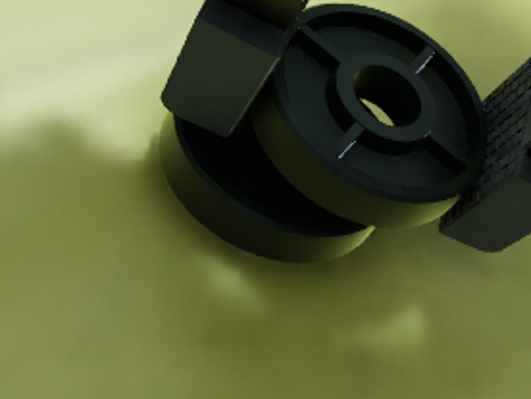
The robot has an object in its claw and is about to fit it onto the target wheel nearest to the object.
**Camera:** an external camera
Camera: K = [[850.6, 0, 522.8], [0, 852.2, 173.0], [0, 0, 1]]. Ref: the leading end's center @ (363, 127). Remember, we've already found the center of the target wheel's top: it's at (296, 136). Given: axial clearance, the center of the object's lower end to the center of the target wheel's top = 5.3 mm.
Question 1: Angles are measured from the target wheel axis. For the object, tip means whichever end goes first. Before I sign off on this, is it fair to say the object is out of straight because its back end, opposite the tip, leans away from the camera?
No
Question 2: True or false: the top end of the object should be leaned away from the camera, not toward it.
True
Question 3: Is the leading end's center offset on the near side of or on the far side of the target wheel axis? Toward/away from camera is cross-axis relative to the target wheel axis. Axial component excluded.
Far side
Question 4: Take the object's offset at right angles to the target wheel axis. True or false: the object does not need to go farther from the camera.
True
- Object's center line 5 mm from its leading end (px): (383, 101)
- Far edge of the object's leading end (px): (404, 63)
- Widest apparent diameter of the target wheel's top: 245 px
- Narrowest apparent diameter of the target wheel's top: 161 px
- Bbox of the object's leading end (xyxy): [246, 34, 465, 230]
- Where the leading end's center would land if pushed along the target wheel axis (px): (343, 155)
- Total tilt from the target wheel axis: 5 degrees
